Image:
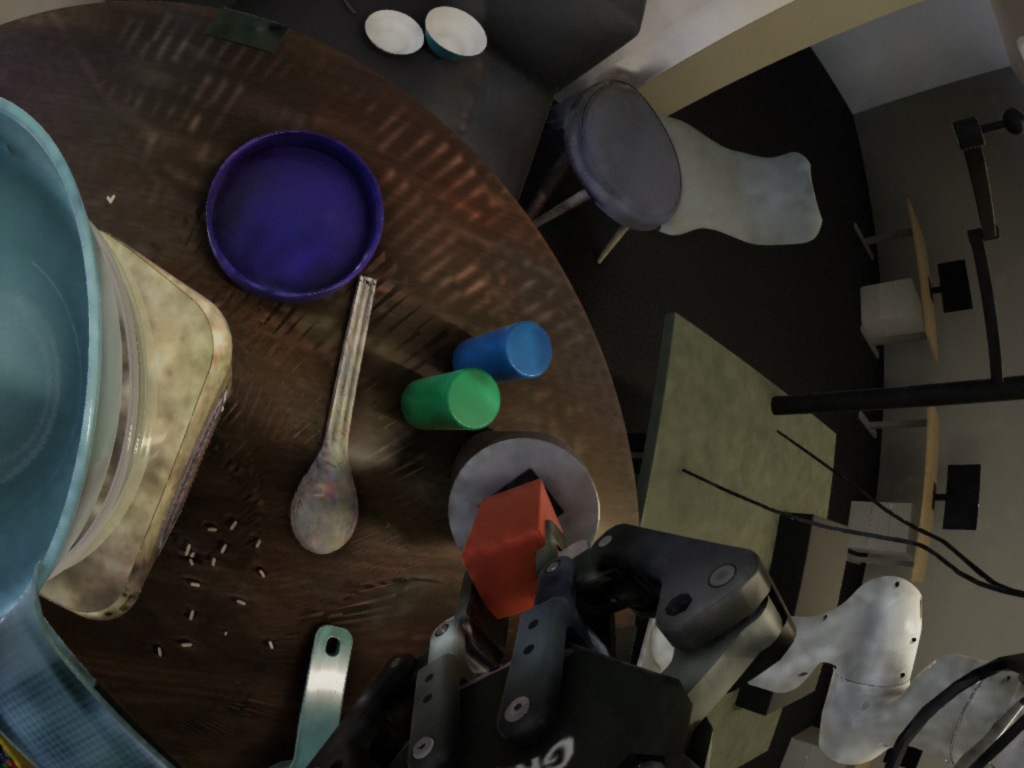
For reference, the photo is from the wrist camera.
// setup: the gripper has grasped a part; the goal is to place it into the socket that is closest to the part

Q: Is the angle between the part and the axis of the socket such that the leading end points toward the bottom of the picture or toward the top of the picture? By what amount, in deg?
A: 7° up
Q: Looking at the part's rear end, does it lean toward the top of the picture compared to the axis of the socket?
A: no
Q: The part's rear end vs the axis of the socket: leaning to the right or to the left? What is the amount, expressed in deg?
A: 0°
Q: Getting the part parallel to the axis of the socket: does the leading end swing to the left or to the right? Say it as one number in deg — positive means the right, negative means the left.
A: 0
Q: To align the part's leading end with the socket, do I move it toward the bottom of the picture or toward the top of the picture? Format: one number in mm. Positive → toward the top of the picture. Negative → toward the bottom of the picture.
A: -0.1
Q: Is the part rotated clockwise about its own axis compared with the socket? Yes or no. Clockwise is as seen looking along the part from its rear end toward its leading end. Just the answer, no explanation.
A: yes
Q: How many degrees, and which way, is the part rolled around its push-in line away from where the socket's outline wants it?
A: 15° clockwise.
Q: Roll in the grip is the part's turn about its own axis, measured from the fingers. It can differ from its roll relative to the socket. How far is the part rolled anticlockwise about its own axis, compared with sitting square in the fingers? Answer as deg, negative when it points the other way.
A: -14
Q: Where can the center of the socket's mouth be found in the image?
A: [523, 514]
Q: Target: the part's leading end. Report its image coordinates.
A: [522, 516]
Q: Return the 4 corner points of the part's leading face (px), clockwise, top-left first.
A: [481, 498], [540, 477], [563, 532], [505, 552]
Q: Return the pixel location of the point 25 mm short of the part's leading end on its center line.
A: [519, 538]
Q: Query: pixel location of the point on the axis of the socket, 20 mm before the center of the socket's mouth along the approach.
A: [520, 525]
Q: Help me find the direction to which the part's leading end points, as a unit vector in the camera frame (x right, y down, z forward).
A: [0.07, -0.11, 0.99]
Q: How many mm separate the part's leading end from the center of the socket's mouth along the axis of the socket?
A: Can't tell exactly from nearly end-on: probably 0 to 17 mm. A side view would help.
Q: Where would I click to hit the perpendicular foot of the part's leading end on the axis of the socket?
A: [522, 516]
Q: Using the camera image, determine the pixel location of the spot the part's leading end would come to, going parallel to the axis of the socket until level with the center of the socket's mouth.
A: [523, 514]
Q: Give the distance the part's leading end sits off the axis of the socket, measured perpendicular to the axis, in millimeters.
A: 0.1
